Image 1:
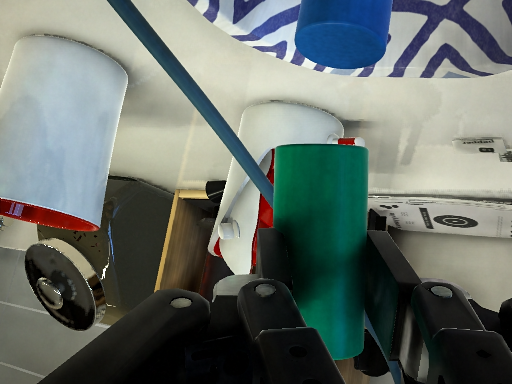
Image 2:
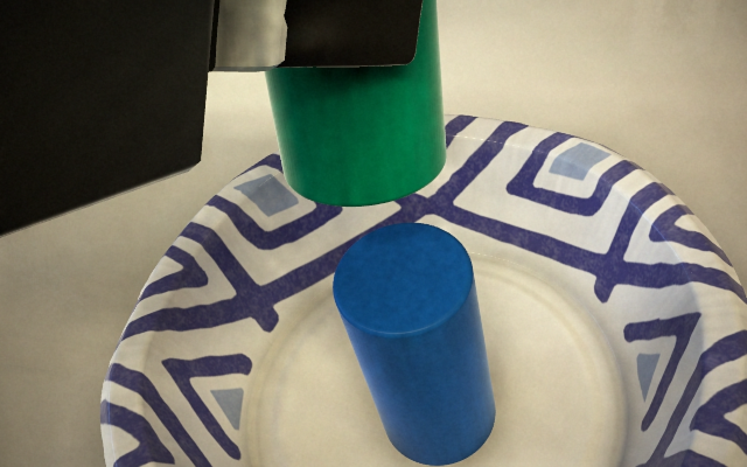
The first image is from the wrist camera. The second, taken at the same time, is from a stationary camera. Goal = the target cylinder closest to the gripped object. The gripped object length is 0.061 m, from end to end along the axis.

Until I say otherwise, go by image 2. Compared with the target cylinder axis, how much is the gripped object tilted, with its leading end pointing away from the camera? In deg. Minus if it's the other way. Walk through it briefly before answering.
If it were straight, the gripped object would be seen about 46° from end-on
It's seen about 61° from end-on
Its back end leans 61 - 46 = 15° away from the camera, so its leading end points toward the camera
=> -15
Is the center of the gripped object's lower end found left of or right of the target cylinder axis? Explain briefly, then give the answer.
Leading end at [365, 165], target cylinder at [401, 274]
Gap along the axis ≈ 34.0 mm
Pushed straight on, it lands at [396, 281]
Its miss has a component of 6.2 px left
Scale that way ≈ 4.89 px/mm
Offset = 6.2 / 4.89 = 1.3 mm
=> left
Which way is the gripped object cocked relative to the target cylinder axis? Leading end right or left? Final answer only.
left
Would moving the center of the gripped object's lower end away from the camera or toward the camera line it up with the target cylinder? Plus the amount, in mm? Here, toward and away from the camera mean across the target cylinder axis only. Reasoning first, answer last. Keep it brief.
Image 2: leading end at [365, 165], target cylinder at [401, 274]
Image 1: leading end at [321, 147], target cylinder at [338, 49]
Let g be the gap along the axis, d the offset away from image 2's camera, and s the offset to the right in image 2
s ≈ -1.3 mm
In image 2 it looks 19.8 mm out along the axis: 0.62 g + 0.79 d = 19.8
In image 1 it looks 29.1 mm out along the axis: 0.88 g + 0.28 d + 0.38 s = 29.1
Solving: g = 34.2 mm, d = -1.8 mm
=> away, 1.8 mm
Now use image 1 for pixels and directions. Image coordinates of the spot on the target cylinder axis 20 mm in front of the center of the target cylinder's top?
[329, 106]
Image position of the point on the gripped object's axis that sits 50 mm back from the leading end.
[317, 312]
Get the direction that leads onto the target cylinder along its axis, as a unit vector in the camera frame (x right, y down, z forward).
[0.18, -0.96, 0.23]
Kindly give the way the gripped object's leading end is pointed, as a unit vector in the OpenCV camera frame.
[0.03, -1.00, -0.01]
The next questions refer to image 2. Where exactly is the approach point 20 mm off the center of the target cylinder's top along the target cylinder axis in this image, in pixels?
[384, 210]
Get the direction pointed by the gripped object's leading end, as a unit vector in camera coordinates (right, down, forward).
[0.11, 0.82, 0.56]
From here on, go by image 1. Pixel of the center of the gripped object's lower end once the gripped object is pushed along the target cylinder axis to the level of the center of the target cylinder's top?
[338, 46]
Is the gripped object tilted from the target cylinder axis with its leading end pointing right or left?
left
